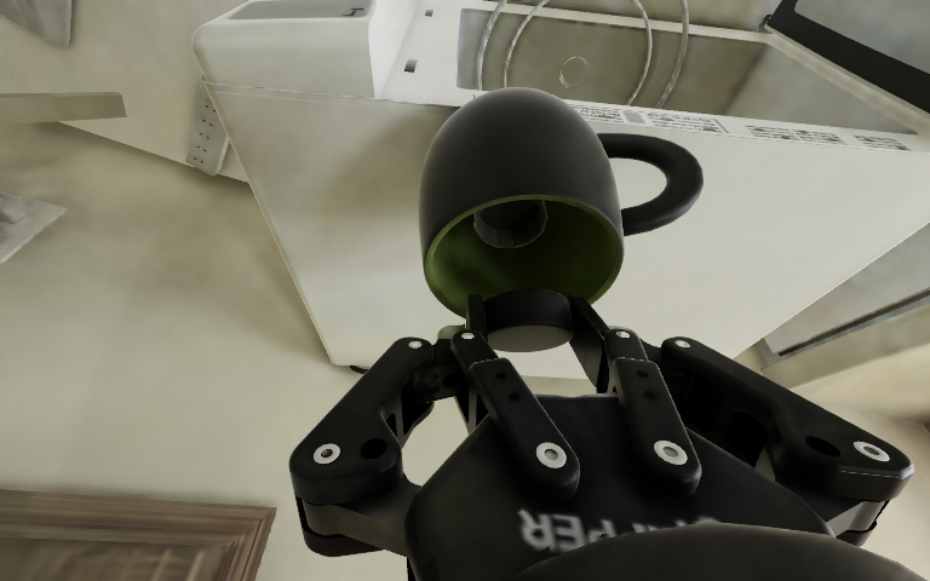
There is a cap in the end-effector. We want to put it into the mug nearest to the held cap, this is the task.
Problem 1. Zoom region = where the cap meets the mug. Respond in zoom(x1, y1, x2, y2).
zoom(390, 80, 740, 430)
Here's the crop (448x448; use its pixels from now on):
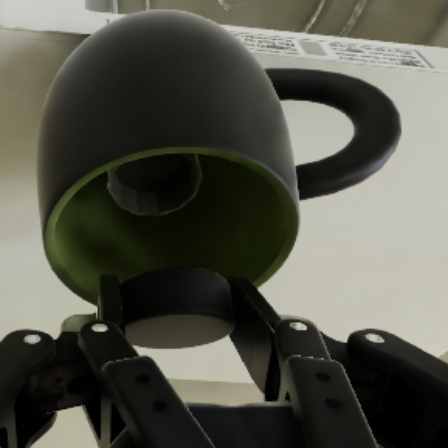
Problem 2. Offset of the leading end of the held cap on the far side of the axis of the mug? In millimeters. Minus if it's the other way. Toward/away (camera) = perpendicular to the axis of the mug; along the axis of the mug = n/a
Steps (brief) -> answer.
Leading end at [170, 290], mug at [167, 249]
Gap along the axis ≈ 5.7 mm
Pushed straight in, it lands at [169, 278]
Its miss has a component of 29.2 px away from the camera
Scale that way ≈ 1.7 px/mm
Offset = 29.2 / 1.7 = 17.2 mm
=> 17.2
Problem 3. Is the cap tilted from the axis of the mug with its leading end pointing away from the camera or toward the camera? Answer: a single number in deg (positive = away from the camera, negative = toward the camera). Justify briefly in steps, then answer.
Leading end at [170, 290]
10 mm back along its center line: [172, 315]
If it were straight, that would be at [173, 312]
The difference has a component of 3.3 px away from the camera
At about 1.5 px/mm, that's 3.3 / 1.5 = 2.2 mm
Its tail end leans asin(2.2 / 10) = 13° that way, so its leading end points toward the camera
=> -13
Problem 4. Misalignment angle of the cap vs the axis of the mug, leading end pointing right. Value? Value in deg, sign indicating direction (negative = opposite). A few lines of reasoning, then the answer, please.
Leading end at [170, 290]
10 mm back along its center line: [172, 315]
If it were straight, that would be at [173, 312]
The difference has a component of 0.6 px left
At about 2.75 px/mm, that's 0.6 / 2.75 = 0.2 mm
Its tail end leans asin(0.2 / 10) = 1° that way, so its leading end points right
=> 1
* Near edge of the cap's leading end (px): [167, 265]
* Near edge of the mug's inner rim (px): [157, 154]
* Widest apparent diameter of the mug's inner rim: 238 px
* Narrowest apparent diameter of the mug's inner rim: 158 px
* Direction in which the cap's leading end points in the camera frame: [0.00, -0.90, 0.44]
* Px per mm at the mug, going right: 2.8
